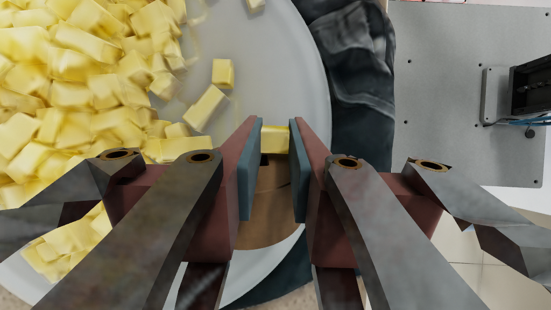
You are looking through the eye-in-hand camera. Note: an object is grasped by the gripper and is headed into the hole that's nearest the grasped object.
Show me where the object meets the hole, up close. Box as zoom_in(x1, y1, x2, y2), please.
zoom_in(210, 60, 370, 220)
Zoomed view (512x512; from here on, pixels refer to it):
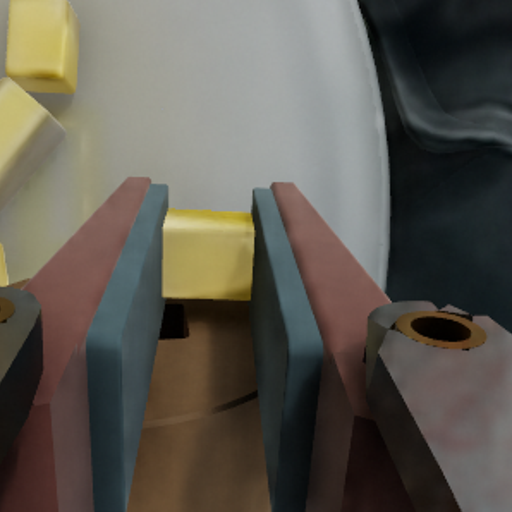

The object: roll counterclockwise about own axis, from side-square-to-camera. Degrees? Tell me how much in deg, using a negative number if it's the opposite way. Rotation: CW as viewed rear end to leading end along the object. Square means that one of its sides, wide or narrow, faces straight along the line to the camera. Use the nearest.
6.9

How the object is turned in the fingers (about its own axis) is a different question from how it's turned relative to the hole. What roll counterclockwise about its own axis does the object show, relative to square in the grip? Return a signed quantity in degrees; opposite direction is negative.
6.7

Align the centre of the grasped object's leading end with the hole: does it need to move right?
no

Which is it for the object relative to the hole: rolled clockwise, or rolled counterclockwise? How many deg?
clockwise, 0.5°

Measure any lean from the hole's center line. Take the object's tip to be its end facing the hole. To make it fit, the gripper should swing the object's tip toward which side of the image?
Right

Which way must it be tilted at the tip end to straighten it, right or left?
right

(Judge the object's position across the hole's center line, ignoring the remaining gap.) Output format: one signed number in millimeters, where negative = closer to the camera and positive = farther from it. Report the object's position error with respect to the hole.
2

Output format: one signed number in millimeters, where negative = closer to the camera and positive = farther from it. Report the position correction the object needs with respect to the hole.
-2
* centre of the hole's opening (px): (124, 322)
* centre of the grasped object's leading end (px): (201, 286)
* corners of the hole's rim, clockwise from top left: (64, 308), (183, 303), (190, 338), (55, 345)
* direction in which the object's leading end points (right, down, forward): [-0.08, 0.93, 0.37]
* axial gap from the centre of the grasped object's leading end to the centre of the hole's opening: 5 mm
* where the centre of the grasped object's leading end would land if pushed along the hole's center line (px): (201, 314)
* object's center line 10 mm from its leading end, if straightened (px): (200, 229)
